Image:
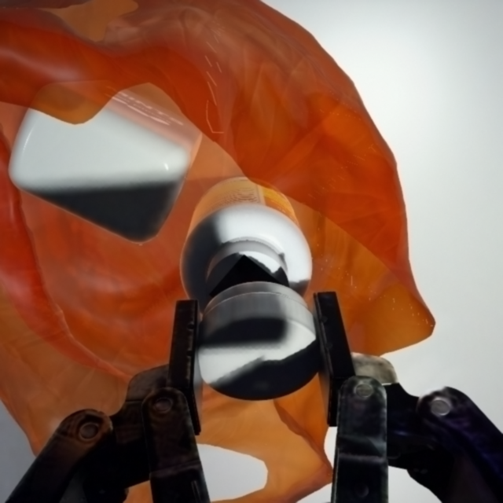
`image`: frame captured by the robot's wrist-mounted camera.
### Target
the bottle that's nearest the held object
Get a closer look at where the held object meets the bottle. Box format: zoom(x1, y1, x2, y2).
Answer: zoom(180, 230, 370, 420)
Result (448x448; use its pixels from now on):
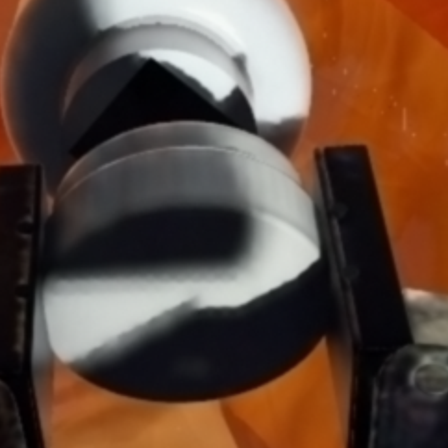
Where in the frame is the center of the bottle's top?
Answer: [159, 144]
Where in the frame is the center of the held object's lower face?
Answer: [180, 218]
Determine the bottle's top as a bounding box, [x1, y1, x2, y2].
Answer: [60, 48, 257, 234]
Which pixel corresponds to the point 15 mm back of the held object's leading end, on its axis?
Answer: [186, 301]
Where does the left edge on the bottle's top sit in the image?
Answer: [59, 151]
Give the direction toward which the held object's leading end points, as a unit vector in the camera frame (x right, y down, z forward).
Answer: [-0.05, -0.62, 0.78]
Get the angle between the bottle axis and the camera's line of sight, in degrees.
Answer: 21.7 deg
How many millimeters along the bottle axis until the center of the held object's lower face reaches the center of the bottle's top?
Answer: 28.0 mm
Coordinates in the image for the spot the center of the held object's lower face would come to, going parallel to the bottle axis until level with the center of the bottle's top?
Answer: [174, 144]
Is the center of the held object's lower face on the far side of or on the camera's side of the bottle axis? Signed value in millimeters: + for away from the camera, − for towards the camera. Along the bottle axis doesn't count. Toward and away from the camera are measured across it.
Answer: 0.3
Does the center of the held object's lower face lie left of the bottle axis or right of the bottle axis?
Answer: right
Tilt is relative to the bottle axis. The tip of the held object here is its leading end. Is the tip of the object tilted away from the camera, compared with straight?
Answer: No
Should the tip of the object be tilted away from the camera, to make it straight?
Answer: Yes
